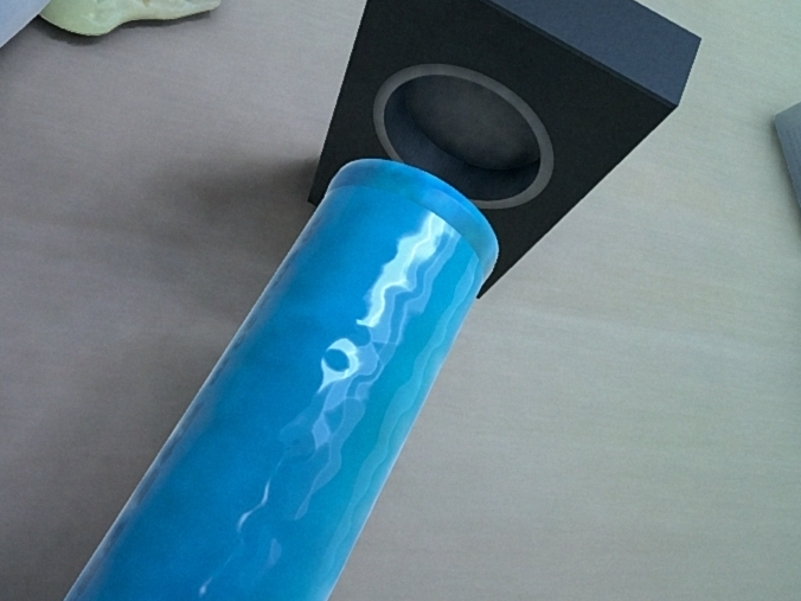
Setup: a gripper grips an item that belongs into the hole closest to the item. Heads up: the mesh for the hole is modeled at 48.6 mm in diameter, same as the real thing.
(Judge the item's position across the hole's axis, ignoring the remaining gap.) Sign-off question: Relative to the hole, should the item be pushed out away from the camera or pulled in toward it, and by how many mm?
Out away from the camera, 7.4 mm
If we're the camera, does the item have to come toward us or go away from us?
away from us
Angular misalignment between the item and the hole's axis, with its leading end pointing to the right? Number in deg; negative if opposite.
0
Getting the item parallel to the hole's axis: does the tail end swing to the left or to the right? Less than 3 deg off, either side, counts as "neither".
neither
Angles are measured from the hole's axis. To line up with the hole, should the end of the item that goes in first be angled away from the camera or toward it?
away
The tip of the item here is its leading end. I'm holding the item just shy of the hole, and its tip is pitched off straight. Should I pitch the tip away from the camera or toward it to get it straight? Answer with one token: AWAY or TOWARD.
AWAY
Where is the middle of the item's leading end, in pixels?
(415, 217)
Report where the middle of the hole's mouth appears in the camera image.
(458, 143)
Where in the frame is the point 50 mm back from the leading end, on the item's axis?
(321, 384)
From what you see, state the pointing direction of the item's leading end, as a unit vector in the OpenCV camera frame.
[0.46, -0.79, 0.40]
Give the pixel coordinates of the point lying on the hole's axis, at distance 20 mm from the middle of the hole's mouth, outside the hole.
(431, 192)
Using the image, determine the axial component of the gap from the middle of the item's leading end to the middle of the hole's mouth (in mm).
34.6 mm
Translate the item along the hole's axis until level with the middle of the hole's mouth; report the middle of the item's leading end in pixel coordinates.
(466, 127)
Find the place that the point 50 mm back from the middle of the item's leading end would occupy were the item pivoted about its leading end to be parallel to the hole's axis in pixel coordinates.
(324, 381)
